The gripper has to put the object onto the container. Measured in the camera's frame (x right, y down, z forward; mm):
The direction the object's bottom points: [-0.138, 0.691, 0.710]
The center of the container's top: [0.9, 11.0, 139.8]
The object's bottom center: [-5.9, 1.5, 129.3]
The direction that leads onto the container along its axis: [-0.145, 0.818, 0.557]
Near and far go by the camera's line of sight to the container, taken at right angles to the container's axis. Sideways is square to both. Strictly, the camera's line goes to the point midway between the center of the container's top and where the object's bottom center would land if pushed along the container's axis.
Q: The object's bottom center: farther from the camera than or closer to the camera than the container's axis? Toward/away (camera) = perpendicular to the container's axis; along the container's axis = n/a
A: closer
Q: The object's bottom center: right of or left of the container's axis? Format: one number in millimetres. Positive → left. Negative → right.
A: 8.4
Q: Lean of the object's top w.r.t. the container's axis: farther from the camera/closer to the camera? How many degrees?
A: closer, 11°
